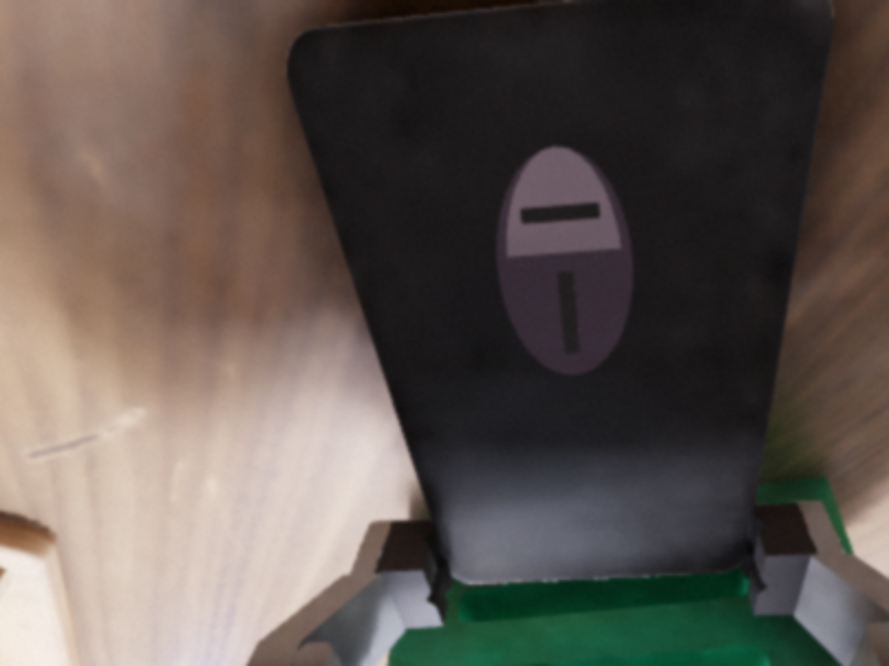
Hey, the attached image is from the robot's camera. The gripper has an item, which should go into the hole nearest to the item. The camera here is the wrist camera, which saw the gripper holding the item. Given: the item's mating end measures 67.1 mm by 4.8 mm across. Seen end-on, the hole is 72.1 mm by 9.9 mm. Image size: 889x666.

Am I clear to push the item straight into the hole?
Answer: Not yet. Swing the item's back end 5° left and 11° toward the camera, pivoting on its leading end. Then slide it straight in.
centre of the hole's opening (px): (600, 592)
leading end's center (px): (596, 574)
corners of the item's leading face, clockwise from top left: (464, 574), (732, 562), (735, 575), (461, 587)
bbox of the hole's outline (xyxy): [458, 562, 748, 622]
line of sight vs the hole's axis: 29°
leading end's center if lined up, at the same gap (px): (595, 569)
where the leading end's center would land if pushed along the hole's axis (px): (601, 598)
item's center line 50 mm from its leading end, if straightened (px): (561, 419)
